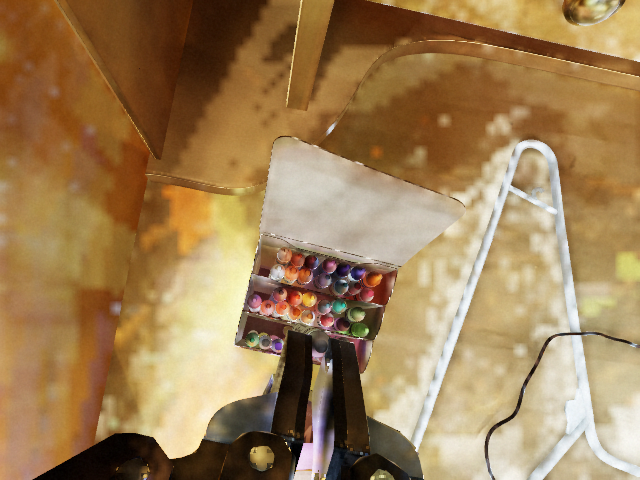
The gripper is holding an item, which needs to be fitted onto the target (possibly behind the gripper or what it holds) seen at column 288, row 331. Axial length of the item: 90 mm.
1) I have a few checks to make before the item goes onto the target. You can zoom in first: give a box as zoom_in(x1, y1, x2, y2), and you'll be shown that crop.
zoom_in(230, 280, 330, 380)
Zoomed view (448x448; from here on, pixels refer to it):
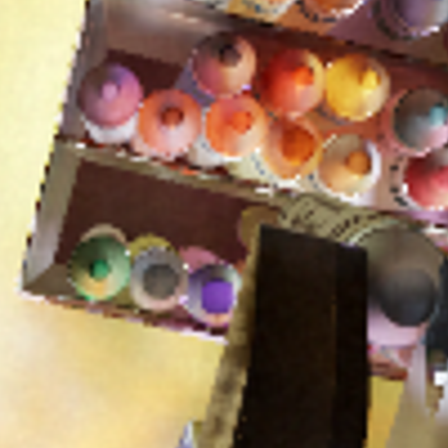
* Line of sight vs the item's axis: 5°
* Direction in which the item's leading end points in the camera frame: [-0.11, 0.17, 0.98]
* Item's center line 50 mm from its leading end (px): (351, 256)
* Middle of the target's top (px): (261, 229)
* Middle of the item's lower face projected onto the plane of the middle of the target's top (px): (244, 217)
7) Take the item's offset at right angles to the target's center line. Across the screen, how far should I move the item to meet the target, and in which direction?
2.9 mm to the right
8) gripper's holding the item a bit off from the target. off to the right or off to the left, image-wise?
to the left
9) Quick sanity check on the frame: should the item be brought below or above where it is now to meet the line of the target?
Below
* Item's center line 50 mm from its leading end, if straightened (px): (376, 237)
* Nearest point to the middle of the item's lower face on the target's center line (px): (337, 246)
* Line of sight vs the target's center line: 5°
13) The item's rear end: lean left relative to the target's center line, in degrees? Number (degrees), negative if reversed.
2
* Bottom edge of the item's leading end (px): (311, 264)
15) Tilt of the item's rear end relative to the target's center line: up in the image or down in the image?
Down
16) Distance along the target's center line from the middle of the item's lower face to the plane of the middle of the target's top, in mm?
Unclear when looking along the axis: probably 83 to 115 mm. A look from the side would help.
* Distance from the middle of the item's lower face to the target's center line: 3.5 mm
